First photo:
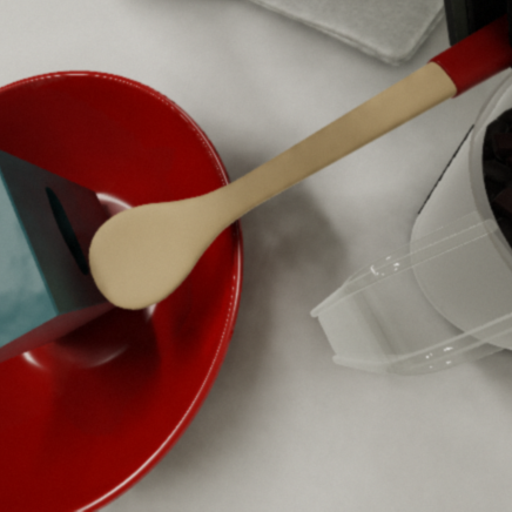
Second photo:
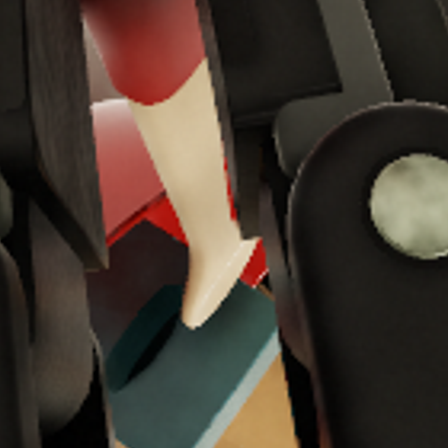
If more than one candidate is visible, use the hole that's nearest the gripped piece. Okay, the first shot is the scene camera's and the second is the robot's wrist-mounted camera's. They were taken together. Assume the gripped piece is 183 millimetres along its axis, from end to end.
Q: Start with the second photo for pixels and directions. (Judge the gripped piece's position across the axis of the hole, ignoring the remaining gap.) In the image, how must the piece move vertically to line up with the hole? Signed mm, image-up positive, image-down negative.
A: -12 mm
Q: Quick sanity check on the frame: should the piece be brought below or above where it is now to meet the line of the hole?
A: Below
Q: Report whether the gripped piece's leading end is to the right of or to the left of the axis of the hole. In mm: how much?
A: right, 22 mm
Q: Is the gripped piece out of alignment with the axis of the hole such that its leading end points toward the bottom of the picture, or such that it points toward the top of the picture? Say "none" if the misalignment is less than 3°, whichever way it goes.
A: none
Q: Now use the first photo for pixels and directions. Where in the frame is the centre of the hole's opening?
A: [66, 229]
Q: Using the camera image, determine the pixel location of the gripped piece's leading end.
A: [96, 280]
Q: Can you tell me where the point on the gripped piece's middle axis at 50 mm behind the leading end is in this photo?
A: [238, 197]
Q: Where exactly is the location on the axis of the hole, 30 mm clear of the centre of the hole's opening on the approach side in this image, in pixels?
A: [142, 187]
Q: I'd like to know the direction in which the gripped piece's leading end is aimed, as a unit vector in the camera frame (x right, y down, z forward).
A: [-0.86, 0.51, 0.03]
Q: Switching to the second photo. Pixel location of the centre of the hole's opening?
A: [144, 338]
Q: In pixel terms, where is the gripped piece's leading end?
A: [224, 287]
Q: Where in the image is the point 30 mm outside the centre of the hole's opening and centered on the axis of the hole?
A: [123, 315]
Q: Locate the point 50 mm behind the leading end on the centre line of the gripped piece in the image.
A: [209, 232]
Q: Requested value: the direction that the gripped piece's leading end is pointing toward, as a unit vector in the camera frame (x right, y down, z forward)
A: [0.11, 0.37, 0.92]
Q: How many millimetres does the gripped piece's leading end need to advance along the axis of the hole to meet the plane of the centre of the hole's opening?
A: 6 mm
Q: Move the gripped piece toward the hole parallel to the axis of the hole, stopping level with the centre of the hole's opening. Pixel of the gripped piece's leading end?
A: [226, 293]
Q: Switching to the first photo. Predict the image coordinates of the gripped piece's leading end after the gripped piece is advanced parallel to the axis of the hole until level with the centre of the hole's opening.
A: [78, 290]
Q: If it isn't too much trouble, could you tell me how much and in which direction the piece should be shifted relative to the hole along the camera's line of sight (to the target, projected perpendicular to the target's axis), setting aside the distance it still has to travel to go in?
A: 16 mm away from the camera
